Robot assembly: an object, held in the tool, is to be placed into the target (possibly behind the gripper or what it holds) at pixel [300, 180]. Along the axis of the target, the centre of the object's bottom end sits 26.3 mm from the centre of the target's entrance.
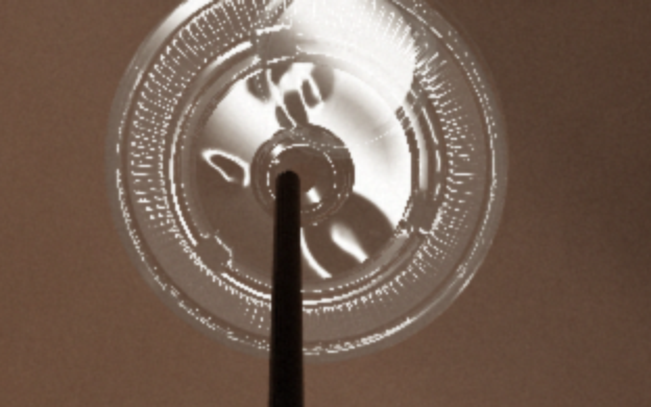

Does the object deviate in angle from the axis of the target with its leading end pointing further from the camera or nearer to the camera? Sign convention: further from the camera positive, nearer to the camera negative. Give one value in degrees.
-2
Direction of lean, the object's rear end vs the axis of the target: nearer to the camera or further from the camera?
further
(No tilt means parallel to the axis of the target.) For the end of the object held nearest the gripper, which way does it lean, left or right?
right
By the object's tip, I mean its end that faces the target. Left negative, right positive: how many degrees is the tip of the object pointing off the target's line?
-7°
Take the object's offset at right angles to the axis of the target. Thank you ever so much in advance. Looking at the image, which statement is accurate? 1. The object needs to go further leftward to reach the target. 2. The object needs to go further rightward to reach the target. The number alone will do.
2
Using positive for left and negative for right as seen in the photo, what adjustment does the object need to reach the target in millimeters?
-3 mm
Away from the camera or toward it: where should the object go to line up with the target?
Away from it
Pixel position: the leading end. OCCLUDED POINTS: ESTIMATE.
(287, 182)
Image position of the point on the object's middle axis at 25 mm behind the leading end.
(287, 224)
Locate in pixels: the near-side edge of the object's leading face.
(291, 170)
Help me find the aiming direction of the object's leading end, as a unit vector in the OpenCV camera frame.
[0.04, -0.57, 0.82]
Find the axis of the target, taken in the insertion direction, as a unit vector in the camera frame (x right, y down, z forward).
[0.14, -0.51, 0.85]
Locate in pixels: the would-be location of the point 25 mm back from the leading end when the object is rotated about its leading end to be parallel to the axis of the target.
(275, 217)
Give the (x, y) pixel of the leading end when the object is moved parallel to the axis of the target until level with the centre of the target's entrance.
(298, 151)
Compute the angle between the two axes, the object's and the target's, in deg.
7
